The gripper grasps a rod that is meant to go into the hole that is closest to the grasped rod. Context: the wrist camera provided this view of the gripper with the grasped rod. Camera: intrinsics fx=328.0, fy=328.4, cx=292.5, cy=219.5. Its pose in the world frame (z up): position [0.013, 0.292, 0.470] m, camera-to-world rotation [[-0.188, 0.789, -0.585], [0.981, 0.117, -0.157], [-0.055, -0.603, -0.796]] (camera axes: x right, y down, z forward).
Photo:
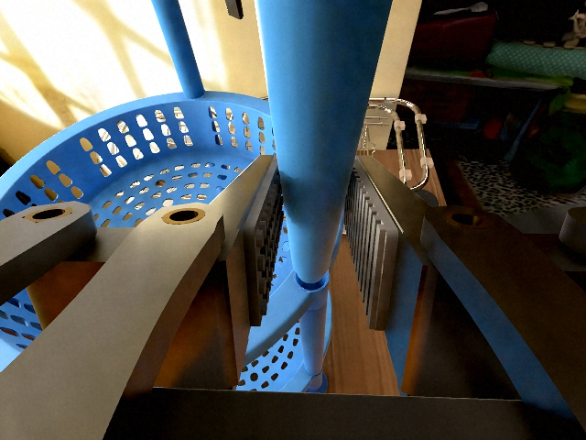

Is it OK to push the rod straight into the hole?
No. Swing the rod's top 13 degrees further from the camera, pivoting on its lower end. Then guide it straight in.
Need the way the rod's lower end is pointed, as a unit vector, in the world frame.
[-0.22, -0.06, -0.97]
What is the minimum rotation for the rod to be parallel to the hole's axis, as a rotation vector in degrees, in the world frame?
[3, -13, 0]
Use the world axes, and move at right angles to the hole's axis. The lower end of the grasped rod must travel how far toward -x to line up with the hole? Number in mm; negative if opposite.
0.2
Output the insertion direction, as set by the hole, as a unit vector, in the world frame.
[0.00, 0.00, -1.00]
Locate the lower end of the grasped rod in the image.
[310, 269]
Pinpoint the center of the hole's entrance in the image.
[311, 275]
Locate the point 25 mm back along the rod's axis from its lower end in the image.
[311, 257]
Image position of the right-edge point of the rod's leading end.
[324, 269]
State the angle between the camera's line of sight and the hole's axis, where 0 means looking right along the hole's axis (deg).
27
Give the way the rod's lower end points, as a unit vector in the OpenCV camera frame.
[0.04, 0.41, 0.91]
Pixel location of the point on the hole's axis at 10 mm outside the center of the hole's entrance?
[311, 268]
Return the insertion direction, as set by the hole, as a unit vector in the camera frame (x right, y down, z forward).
[0.06, 0.60, 0.80]
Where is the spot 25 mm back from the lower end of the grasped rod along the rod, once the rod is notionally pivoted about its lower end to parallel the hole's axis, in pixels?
[310, 247]
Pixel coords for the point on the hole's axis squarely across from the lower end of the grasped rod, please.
[311, 269]
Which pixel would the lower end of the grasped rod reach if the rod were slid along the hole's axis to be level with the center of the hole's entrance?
[310, 275]
